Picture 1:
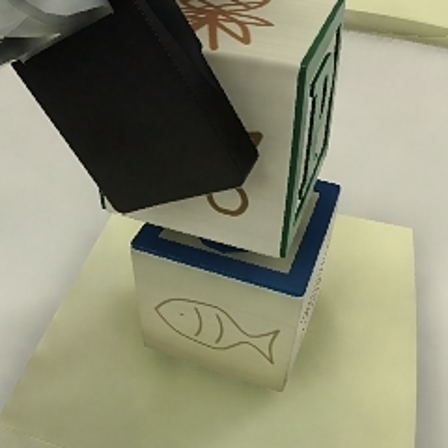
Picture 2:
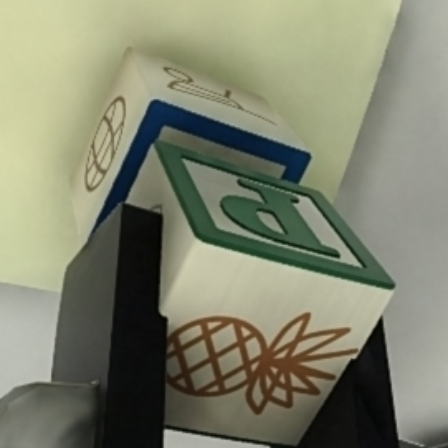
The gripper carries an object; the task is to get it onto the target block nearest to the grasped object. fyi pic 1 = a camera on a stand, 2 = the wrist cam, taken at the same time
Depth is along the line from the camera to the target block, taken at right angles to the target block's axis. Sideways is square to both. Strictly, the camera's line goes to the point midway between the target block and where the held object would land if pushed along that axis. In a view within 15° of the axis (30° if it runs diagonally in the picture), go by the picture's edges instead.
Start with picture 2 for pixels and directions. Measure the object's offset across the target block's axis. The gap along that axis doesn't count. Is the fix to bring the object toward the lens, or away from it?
Toward the lens, 3.0 mm.
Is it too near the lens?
No
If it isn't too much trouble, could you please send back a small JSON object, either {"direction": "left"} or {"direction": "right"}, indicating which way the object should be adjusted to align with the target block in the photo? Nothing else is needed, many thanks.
{"direction": "right"}
